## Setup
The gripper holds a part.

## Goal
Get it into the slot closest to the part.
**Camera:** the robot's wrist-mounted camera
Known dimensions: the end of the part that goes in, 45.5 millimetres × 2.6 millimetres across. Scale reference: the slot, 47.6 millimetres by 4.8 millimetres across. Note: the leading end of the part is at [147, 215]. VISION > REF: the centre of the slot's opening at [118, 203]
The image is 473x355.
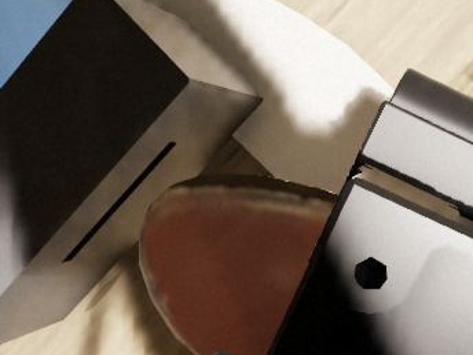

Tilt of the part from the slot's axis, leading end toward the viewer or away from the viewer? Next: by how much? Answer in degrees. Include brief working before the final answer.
If it were straight, the part would be seen about 75° from end-on
It's seen about 68° from end-on
Its tail end leans 75 - 68 = 7° toward the viewer, so its leading end points away from the viewer
So: away, 7 degrees
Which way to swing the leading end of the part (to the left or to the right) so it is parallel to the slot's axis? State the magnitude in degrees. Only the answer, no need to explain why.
right, 15 degrees
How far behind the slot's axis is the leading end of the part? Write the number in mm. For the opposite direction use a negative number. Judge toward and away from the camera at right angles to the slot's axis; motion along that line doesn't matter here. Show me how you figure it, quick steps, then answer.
Leading end at [147, 215], slot at [118, 203]
Gap along the axis ≈ 15.1 mm
Pushed straight in, it lands at [104, 170]
Its miss has a component of 34.1 px toward the viewer
Scale that way ≈ 1.31 px/mm
Offset = 34.1 / 1.31 = 26.0 mm
So: -26.0
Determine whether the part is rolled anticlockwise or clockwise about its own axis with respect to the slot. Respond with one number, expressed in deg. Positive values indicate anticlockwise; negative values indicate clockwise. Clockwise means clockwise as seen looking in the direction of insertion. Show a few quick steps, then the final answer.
Across its leading end, its midline runs from [136, 239] to [158, 191]
Matched to the slot, that would run from [135, 239] to [158, 191]
So it's rolled about 1° anticlockwise
So: +1
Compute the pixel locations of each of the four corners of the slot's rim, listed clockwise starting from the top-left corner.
[170, 141], [177, 142], [70, 260], [60, 263]
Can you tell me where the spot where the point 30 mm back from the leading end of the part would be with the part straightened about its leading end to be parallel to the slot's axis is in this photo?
[233, 307]
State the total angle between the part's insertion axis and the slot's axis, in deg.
17 degrees
